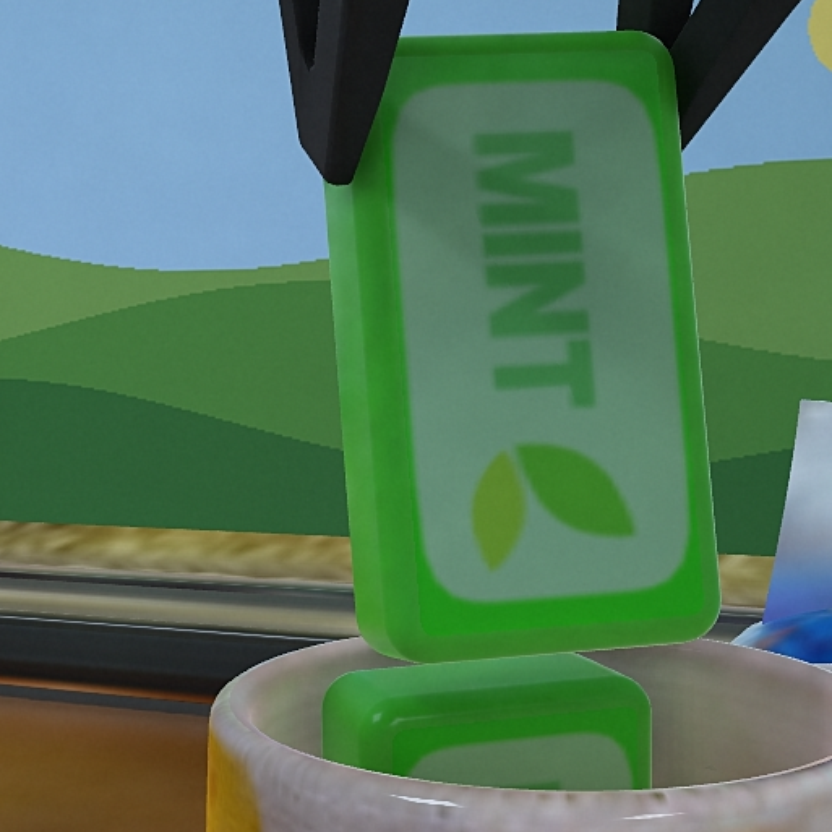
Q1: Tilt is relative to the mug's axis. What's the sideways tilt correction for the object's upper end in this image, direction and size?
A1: Right, 4.3°

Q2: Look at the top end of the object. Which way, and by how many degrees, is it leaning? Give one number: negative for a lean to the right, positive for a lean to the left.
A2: +4.3°

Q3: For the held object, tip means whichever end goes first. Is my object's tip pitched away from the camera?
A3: No.
